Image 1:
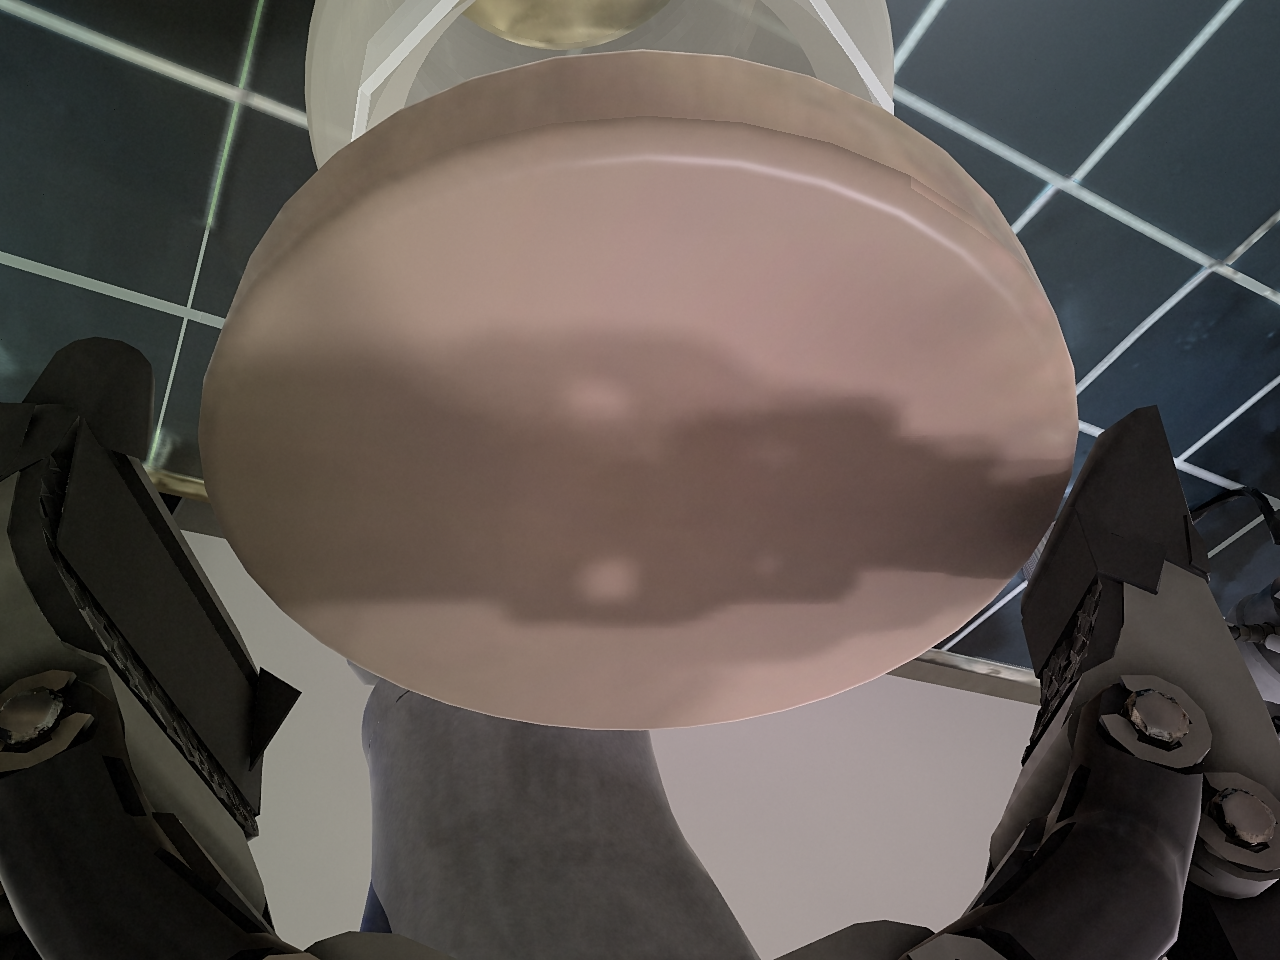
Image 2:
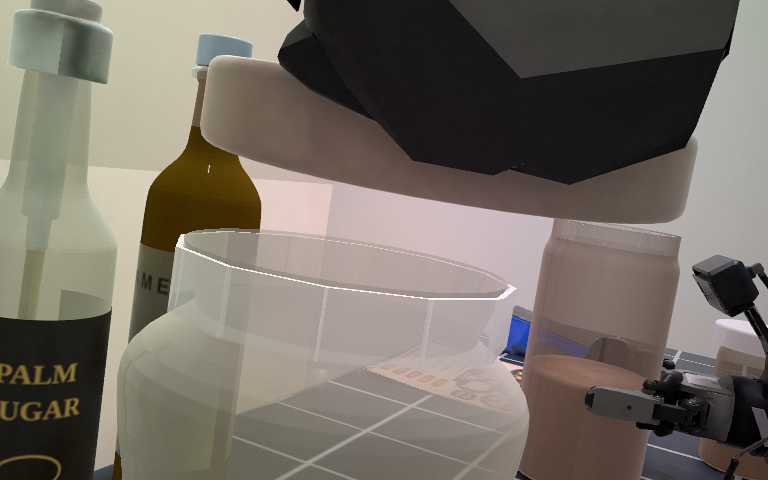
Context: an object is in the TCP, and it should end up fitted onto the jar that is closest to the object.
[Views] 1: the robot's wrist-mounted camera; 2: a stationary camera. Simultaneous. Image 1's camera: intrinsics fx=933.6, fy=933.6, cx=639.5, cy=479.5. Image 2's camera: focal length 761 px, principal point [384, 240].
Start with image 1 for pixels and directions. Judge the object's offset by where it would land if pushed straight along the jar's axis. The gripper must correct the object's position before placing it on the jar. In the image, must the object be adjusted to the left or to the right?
To the right
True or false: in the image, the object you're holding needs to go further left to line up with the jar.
False
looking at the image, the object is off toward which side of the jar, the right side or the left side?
the left side
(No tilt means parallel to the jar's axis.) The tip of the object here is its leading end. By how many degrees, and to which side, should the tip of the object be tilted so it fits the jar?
5° to the left
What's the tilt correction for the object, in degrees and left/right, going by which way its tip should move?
5° left
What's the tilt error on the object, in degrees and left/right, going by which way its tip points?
5° right
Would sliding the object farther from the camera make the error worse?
Yes
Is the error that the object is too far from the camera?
Yes
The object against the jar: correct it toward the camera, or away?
toward the camera
